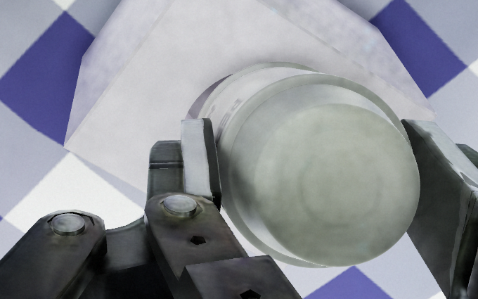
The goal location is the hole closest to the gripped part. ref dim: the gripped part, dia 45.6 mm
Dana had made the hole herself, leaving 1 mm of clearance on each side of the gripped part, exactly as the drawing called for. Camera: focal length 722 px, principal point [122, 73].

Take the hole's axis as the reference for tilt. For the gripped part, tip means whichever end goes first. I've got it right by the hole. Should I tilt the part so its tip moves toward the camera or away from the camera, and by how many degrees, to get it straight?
Tip toward the camera, 26°

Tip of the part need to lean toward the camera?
Yes

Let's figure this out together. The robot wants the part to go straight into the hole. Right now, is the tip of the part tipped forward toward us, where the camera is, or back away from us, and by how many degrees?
Back away from us, 26 degrees.

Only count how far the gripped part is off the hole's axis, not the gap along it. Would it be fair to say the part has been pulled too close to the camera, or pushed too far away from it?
pulled

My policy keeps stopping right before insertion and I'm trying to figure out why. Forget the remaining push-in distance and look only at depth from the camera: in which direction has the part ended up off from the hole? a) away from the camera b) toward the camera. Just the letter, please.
b

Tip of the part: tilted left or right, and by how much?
Left by 6°

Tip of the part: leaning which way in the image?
Left

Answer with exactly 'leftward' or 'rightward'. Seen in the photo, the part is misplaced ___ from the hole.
rightward

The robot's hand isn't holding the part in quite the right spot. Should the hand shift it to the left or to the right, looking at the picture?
It should shift it to the left.

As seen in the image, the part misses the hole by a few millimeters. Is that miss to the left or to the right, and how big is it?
To the right, 3.6 mm
